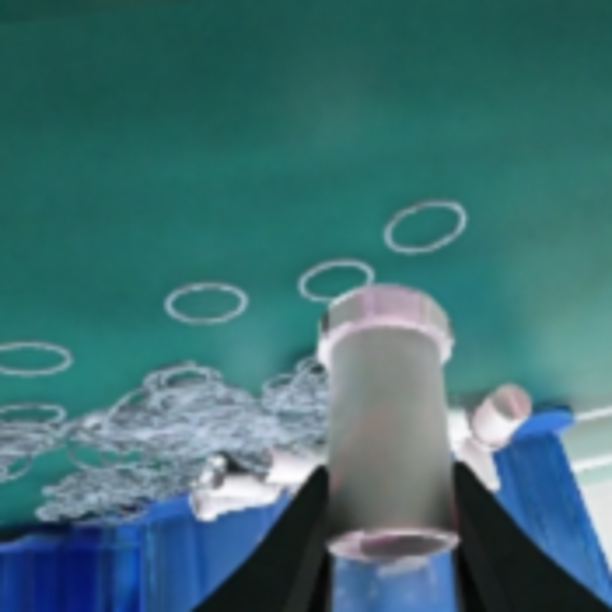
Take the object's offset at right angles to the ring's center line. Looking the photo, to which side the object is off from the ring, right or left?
Left
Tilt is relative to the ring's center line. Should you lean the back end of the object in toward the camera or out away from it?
away
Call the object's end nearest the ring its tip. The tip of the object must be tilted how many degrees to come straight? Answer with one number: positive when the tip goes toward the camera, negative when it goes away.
+10°
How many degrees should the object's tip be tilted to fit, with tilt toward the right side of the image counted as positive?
-8°
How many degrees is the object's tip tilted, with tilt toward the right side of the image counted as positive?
8°
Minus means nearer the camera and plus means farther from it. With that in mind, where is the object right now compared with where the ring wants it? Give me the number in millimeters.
-18 mm
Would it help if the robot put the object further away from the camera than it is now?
Yes
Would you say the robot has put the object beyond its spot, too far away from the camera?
No
